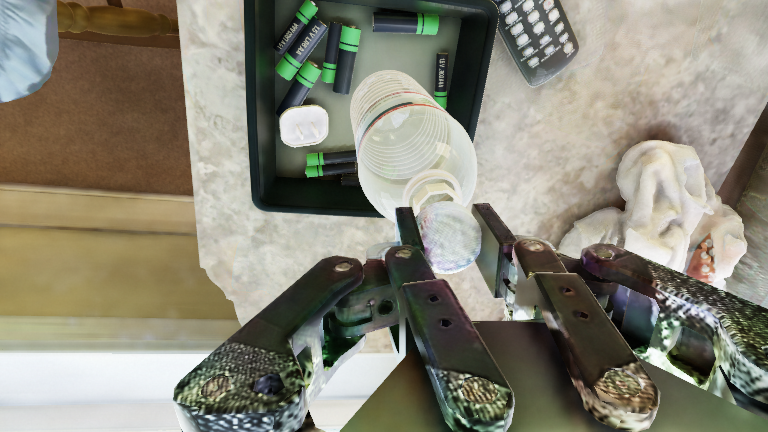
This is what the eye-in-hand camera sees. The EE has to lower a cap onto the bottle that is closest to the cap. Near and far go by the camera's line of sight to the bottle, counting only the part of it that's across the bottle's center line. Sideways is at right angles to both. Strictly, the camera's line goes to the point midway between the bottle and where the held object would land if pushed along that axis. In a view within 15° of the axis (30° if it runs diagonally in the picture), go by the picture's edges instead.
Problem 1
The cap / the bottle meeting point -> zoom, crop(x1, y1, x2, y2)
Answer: crop(370, 170, 490, 290)
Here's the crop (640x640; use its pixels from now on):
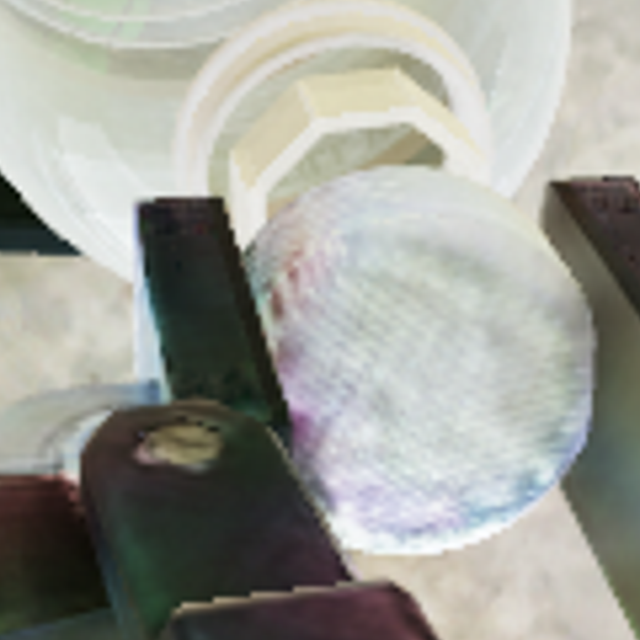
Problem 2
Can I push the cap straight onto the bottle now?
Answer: Not yet. Swing the cap's back end 9° away from the viewer, pivoting on its leading end. Move the cap 2.4 mm to the right and 2.2 mm away from the viewer. Then push it straight on.
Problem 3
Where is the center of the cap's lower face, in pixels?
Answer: (390, 337)
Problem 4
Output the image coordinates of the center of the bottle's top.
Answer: (368, 221)
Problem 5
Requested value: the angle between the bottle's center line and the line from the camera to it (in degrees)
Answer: 31°
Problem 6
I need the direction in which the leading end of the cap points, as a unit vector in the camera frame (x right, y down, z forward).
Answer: [-0.06, -0.33, 0.94]
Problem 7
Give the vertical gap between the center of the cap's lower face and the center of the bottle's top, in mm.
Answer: 20.0 mm
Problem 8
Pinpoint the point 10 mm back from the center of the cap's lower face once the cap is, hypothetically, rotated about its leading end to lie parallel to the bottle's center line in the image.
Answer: (425, 409)
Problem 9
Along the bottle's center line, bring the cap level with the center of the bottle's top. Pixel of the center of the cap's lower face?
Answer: (332, 213)
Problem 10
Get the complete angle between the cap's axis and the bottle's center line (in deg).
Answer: 10°
